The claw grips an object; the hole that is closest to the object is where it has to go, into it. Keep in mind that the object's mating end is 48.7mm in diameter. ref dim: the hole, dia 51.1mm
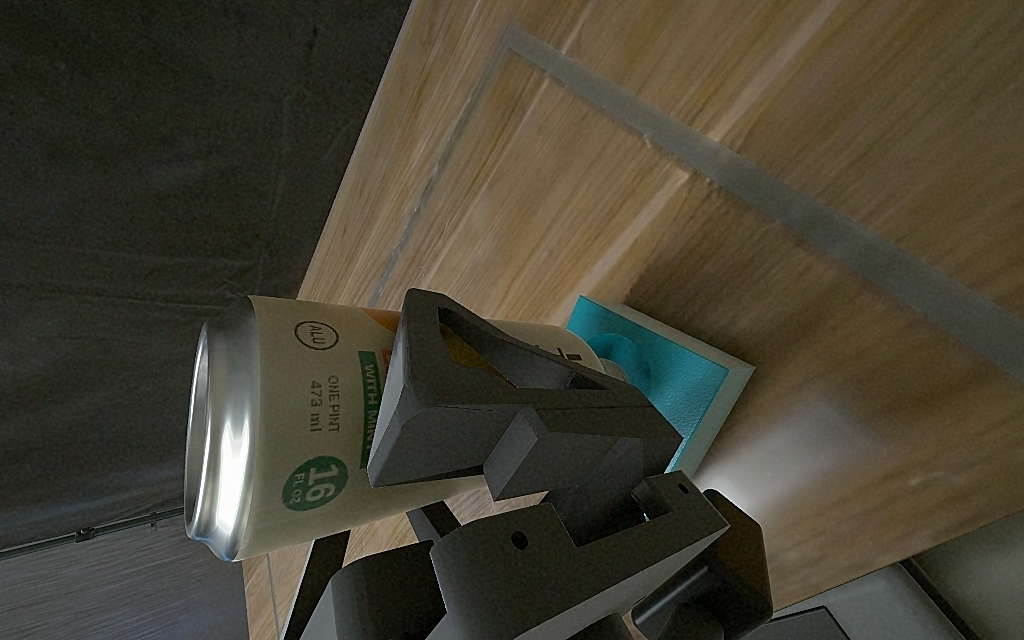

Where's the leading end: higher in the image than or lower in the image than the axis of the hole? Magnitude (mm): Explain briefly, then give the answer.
Leading end at [605, 388], hole at [608, 377]
Gap along the axis ≈ 1.5 mm
Pushed straight in, it lands at [606, 388]
Its miss has a component of 10.5 px toward the bottom of the picture
Scale that way ≈ 1.75 px/mm
Offset = 10.5 / 1.75 = 6.0 mm
So: Lower, 6.0 mm

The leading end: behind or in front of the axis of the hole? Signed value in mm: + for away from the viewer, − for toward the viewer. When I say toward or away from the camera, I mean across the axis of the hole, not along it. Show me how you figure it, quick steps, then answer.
Leading end at [605, 388], hole at [608, 377]
Gap along the axis ≈ 1.5 mm
Pushed straight in, it lands at [606, 388]
Its miss has a component of 3.6 px away from the viewer
Scale that way ≈ 1.53 px/mm
Offset = 3.6 / 1.53 = 2.4 mm
So: +2.4

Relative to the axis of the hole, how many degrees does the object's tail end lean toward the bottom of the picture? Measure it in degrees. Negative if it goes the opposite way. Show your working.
Leading end at [605, 388]
50 mm back along its center line: [548, 392]
If it were straight, that would be at [552, 394]
The difference has a component of 2.2 px toward the top of the picture
At about 2.1 px/mm, that's 2.2 / 2.1 = 1.0 mm
Its tail end leans asin(1.0 / 50) = 1° that way, so its leading end points toward the bottom of the picture
So: -1

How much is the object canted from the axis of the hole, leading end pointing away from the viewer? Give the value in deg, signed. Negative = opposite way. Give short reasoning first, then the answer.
If it were straight, the object would be seen about 30° from end-on
It's seen about 33° from end-on
Its tail end leans 33 - 30 = 3° away from the viewer, so its leading end points toward the viewer
So: -3
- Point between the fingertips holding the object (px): [393, 365]
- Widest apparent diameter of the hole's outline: 89 px
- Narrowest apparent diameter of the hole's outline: 78 px
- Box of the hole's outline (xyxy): [571, 333, 651, 422]
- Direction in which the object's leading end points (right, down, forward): [0.73, 0.08, 0.68]
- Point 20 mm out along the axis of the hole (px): [589, 378]
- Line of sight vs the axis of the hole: 29 degrees
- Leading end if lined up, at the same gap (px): [607, 377]
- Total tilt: 3 degrees
